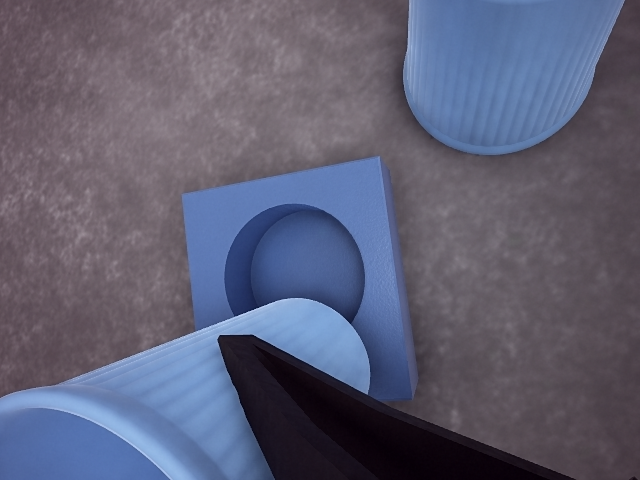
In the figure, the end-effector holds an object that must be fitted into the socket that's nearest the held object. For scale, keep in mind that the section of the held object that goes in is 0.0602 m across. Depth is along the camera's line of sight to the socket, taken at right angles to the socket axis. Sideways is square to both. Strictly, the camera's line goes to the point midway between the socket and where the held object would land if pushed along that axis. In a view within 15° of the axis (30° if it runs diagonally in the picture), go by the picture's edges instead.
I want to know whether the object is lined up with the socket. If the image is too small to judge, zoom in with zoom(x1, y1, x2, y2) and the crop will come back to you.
zoom(120, 90, 510, 480)
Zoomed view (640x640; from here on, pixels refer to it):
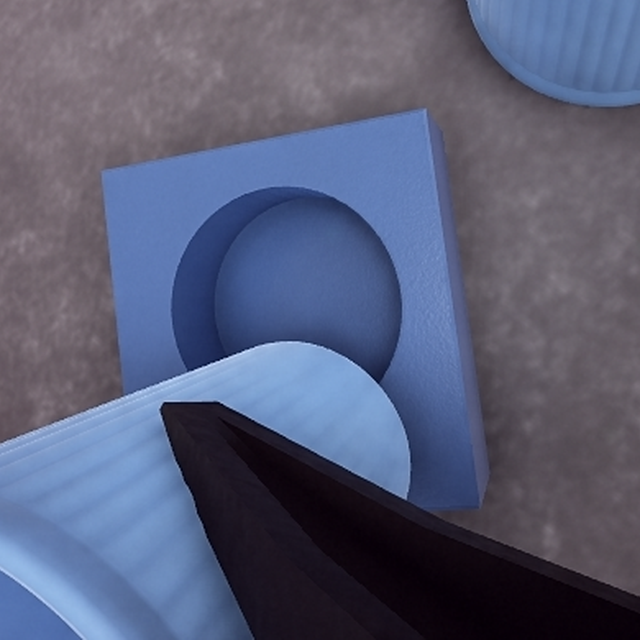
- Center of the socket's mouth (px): (281, 308)
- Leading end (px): (303, 447)
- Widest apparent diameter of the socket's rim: 245 px
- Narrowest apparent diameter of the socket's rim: 229 px
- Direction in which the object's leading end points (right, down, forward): [0.36, -0.16, 0.92]
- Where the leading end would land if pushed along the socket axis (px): (311, 442)
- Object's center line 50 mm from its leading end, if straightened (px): (215, 511)
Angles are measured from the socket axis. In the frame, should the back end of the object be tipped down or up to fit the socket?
up
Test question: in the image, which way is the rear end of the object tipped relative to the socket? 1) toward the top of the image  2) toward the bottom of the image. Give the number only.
2
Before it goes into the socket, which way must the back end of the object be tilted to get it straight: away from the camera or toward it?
The back end must be tilted 9° toward the camera.
